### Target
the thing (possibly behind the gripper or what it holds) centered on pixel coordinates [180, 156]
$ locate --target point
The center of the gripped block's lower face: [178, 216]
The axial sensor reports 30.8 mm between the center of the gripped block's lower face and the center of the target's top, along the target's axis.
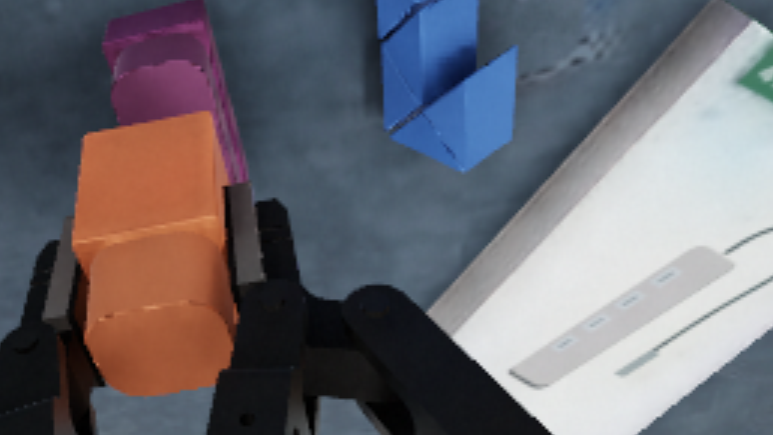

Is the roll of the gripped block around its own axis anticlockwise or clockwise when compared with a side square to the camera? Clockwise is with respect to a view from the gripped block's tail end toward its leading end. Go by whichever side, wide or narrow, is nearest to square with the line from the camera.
anticlockwise

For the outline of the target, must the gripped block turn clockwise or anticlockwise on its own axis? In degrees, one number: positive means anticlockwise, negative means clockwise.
+1.6

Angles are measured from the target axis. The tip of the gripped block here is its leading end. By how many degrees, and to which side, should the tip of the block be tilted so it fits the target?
2.2° to the right

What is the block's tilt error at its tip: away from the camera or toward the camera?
The tip is off by 7.1° toward the camera.

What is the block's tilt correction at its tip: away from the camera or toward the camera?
The tip needs 7.1° away from the camera.

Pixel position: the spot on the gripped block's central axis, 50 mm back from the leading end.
[183, 372]

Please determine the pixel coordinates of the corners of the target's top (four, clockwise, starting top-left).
[100, 77], [202, 52], [249, 226], [162, 244]

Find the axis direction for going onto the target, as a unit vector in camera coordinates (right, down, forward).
[-0.03, -0.60, 0.80]

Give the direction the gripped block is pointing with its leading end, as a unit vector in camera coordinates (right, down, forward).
[-0.06, -0.69, 0.72]

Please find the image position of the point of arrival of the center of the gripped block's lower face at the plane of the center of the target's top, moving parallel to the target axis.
[179, 155]

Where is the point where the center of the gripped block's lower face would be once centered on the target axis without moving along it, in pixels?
[179, 217]
